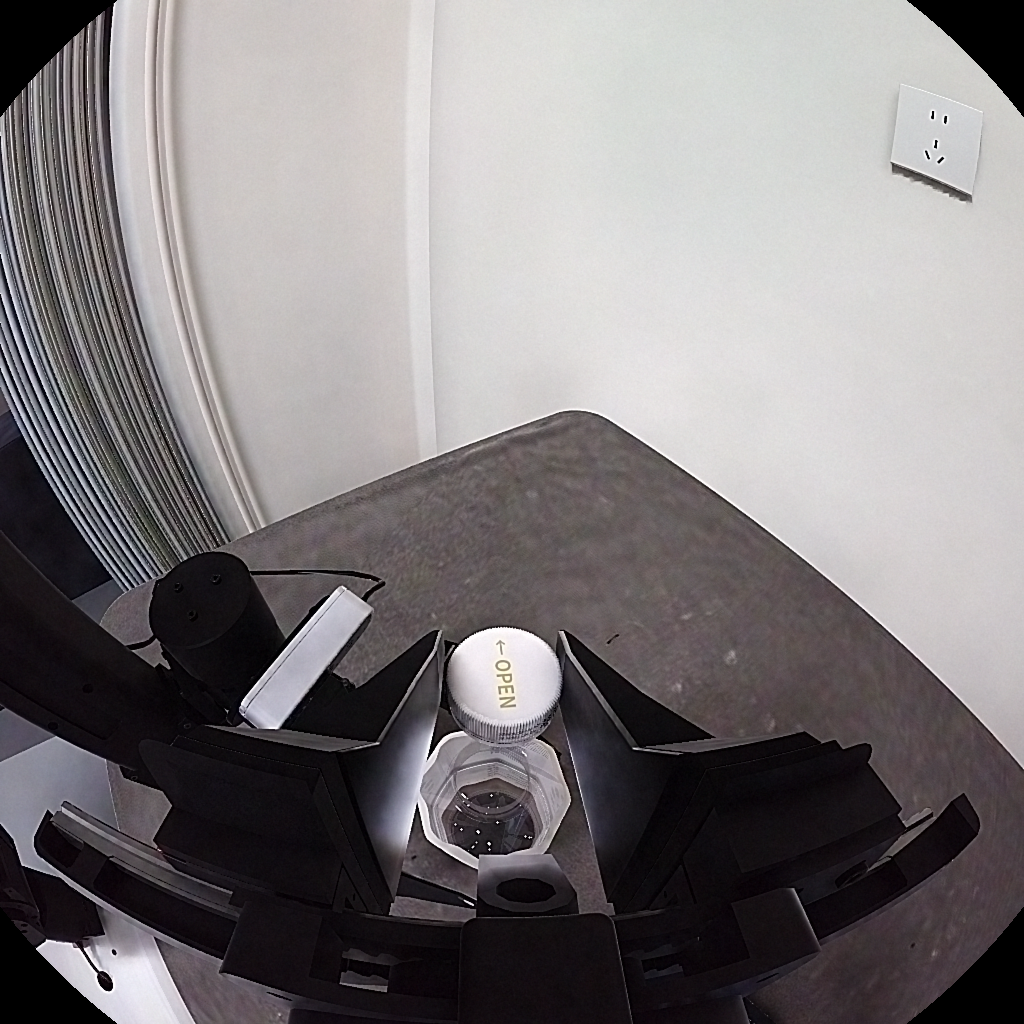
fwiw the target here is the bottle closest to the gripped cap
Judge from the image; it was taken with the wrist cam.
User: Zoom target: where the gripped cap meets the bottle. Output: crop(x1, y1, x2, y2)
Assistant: crop(320, 620, 570, 870)
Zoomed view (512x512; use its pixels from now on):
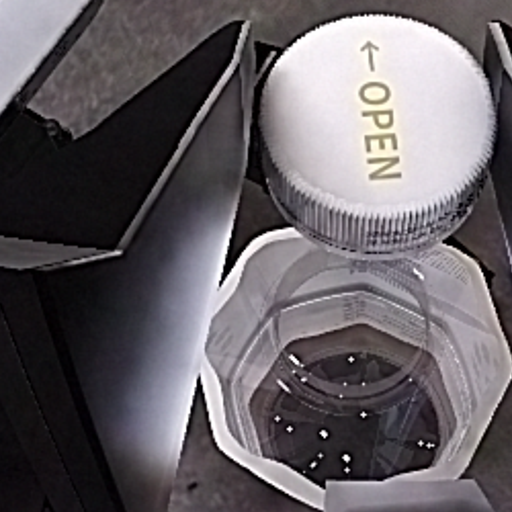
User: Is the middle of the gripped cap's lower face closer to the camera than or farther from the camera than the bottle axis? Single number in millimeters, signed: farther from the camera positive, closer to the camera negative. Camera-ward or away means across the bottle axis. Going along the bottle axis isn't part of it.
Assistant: 15.1
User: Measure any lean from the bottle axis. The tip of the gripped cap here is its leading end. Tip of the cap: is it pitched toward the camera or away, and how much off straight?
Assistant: Toward, 3°
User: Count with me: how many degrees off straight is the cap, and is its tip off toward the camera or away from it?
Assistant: 3 degrees, toward the camera.
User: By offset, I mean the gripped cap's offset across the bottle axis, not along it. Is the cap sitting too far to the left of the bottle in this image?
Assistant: No
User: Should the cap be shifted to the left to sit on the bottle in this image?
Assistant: Yes
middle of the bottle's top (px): (351, 310)
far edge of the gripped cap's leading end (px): (374, 70)
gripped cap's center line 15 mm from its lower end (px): (379, 108)
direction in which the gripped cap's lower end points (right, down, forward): [-0.06, 0.77, 0.64]
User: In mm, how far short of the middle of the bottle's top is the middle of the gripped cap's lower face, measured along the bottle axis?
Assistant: Can't tell exactly when looking along the axis: roughly 20 to 36 mm. A look from the side would settle it.
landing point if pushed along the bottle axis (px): (371, 223)
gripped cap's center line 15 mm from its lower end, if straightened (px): (376, 114)
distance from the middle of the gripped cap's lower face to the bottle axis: 15.4 mm
